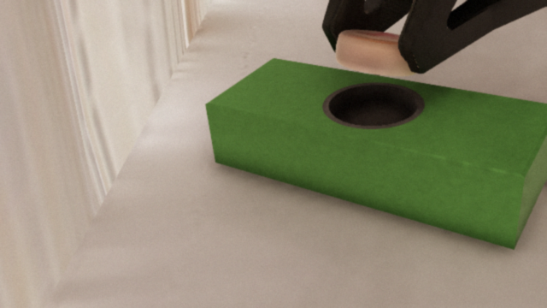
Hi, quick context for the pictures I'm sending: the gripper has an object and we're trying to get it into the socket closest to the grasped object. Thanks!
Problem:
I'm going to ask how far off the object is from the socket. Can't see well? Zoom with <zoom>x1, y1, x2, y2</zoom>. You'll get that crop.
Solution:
<zoom>300, 0, 470, 170</zoom>
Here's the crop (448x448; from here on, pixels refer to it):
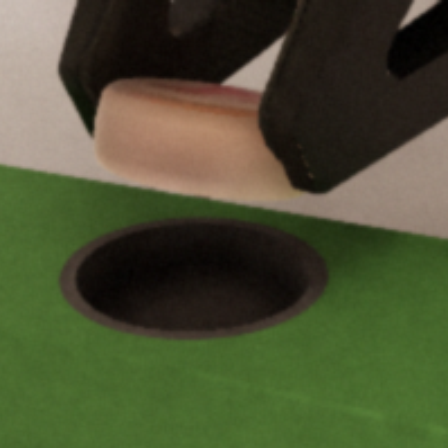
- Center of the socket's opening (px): (191, 274)
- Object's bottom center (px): (200, 179)
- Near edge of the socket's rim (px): (192, 331)
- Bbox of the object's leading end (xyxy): [92, 156, 310, 204]
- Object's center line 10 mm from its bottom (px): (215, 94)
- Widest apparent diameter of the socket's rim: 236 px
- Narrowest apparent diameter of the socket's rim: 108 px
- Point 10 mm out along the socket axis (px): (191, 199)
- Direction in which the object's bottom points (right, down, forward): [-0.11, 0.94, 0.33]
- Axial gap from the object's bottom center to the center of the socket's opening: 11.9 mm
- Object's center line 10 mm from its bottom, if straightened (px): (200, 99)

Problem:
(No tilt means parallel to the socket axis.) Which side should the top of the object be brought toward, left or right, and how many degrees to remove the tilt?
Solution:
Left, 10°

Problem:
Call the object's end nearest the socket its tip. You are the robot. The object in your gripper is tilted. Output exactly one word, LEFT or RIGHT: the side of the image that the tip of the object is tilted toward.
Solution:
LEFT

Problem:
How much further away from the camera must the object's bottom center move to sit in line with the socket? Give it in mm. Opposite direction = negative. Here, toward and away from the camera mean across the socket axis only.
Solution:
-1.5

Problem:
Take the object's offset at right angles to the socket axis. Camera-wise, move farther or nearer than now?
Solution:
Nearer

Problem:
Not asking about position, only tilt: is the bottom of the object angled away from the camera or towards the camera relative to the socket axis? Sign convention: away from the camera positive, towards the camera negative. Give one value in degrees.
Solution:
-14

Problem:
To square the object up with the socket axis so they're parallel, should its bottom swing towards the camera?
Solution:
No
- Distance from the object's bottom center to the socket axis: 1.9 mm
